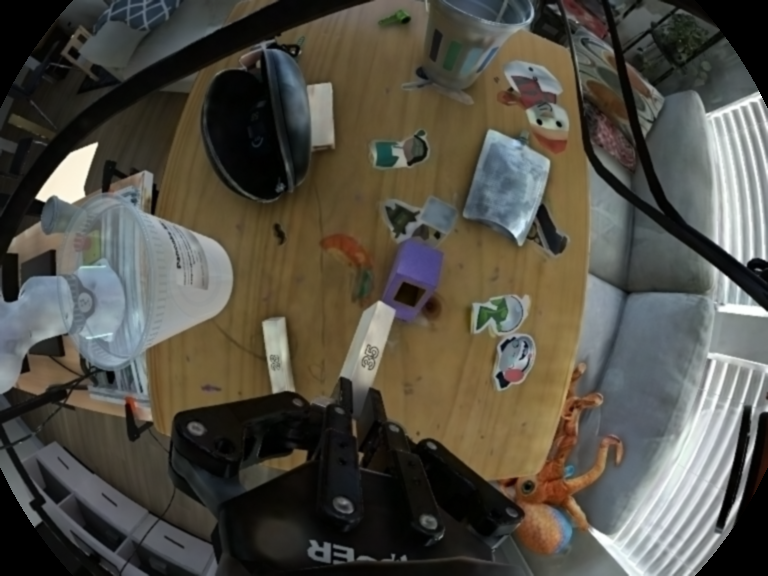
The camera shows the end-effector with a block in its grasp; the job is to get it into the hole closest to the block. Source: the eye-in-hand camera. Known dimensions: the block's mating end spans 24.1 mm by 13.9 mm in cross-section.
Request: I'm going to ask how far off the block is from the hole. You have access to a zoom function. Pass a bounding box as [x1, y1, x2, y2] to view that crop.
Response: [270, 240, 460, 430]
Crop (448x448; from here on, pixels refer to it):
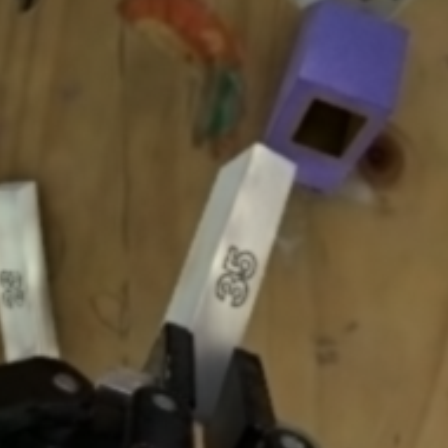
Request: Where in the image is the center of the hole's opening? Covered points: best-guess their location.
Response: (327, 130)
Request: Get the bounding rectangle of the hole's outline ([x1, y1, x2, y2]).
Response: [290, 97, 368, 158]
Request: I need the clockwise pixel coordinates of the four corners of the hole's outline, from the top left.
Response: (314, 97), (368, 118), (339, 158), (290, 140)
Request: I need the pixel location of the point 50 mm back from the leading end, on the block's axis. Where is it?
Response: (201, 327)
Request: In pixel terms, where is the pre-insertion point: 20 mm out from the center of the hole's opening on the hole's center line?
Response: (313, 184)
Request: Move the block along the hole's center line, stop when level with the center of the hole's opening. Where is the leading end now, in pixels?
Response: (278, 101)
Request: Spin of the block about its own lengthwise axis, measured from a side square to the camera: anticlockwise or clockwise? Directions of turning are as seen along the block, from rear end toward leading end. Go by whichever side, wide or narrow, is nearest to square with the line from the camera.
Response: clockwise
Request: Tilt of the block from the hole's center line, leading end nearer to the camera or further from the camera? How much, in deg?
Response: nearer, 1 degree
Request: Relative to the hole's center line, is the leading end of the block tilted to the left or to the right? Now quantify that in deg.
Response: right, 1 degree
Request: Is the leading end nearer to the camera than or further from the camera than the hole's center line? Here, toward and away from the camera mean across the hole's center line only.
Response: nearer
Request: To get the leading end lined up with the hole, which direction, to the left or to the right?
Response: right
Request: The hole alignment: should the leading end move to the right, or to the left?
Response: right
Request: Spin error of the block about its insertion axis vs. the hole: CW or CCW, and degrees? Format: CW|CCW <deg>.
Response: CW 16
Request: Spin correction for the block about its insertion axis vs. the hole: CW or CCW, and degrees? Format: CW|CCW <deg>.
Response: CCW 16
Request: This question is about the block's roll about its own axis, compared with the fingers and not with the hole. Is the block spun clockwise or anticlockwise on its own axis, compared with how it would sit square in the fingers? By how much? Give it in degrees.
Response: clockwise, 8 degrees
